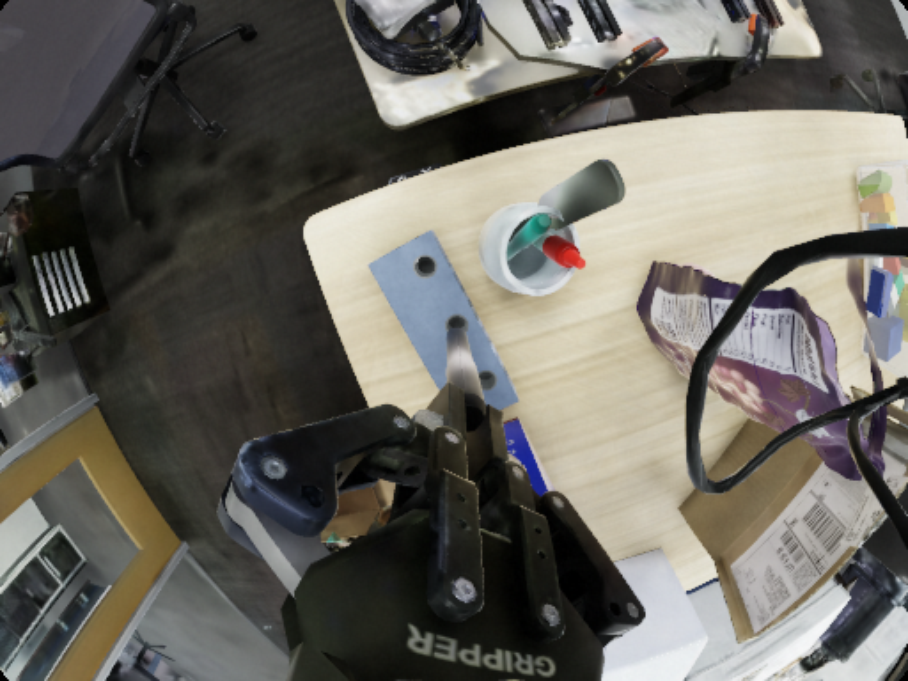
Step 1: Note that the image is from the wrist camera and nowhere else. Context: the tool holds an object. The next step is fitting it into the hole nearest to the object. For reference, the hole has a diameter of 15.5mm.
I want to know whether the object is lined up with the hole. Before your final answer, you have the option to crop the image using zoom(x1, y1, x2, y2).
zoom(380, 230, 560, 410)
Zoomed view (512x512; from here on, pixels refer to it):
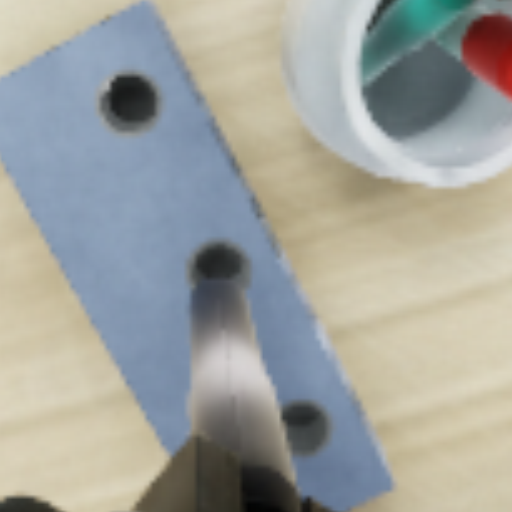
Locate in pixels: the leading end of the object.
(217, 305)
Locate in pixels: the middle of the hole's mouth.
(219, 272)
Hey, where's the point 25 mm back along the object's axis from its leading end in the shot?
(222, 337)
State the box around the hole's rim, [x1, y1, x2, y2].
[191, 244, 247, 299]
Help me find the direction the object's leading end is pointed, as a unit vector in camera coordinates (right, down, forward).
[-0.04, -0.30, 0.95]
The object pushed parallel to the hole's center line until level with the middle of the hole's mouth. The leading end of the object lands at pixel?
(218, 272)
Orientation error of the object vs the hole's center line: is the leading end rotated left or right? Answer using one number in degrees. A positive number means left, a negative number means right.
3
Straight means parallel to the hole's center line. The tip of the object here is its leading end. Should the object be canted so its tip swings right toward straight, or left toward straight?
Right
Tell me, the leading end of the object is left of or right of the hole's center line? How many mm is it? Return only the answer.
left, 0.2 mm
